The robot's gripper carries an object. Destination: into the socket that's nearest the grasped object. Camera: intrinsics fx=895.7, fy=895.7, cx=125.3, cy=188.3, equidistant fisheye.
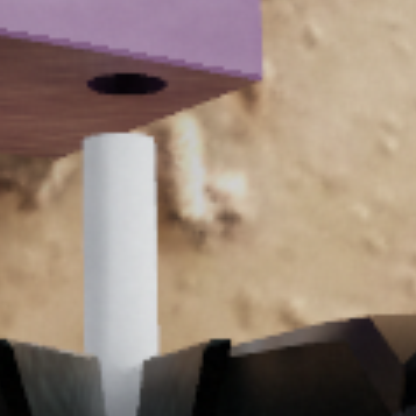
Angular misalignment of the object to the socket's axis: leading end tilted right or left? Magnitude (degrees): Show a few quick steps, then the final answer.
Leading end at (118, 141)
20 mm back along its center line: (121, 325)
If it were straight, that would be at (118, 325)
The difference has a component of 2.9 px right
At about 9.42 px/mm, that's 2.9 / 9.42 = 0.3 mm
Its rear end leans asin(0.3 / 20) = 1° that way, so its leading end points left
So: 1° left

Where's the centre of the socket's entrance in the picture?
(126, 85)

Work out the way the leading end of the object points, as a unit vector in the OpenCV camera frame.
[-0.01, -0.98, 0.17]

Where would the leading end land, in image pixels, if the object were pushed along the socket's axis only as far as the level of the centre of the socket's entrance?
(118, 77)
